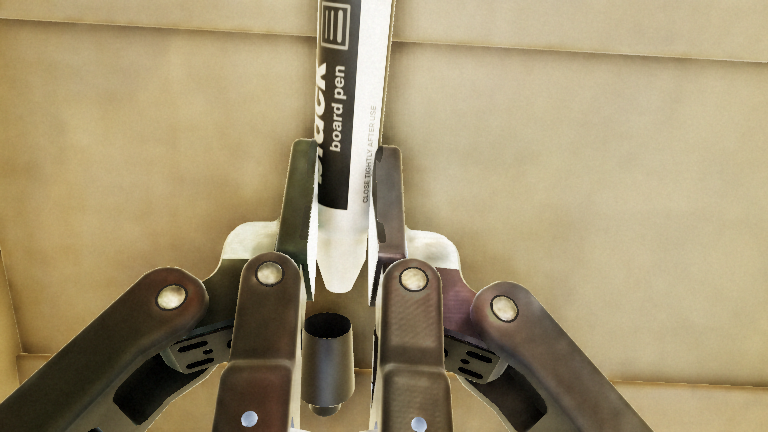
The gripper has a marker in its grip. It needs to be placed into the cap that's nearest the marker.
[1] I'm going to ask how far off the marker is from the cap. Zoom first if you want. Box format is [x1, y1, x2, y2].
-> [250, 130, 490, 370]
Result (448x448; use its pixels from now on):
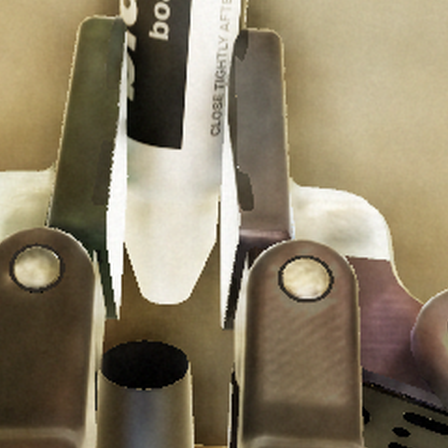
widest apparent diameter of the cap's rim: 89 px
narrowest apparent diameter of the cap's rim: 48 px

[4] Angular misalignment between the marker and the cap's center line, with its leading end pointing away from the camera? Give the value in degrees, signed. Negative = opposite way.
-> 4

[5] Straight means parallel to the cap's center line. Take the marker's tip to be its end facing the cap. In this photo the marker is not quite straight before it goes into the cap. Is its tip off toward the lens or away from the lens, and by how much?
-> Away from the lens, 4°

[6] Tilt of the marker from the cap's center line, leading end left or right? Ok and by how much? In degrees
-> 1° left

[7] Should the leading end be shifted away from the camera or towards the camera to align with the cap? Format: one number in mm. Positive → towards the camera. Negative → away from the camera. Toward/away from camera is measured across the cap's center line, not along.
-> 2

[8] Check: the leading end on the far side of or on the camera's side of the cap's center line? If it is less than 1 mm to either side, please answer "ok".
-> far side
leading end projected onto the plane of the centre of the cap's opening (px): (163, 359)
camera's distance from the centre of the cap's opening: 16.0 cm
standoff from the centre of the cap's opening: 13 mm
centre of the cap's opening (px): (144, 365)
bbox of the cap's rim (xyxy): [99, 342, 188, 391]
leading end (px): (165, 290)
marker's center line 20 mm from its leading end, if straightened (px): (169, 173)
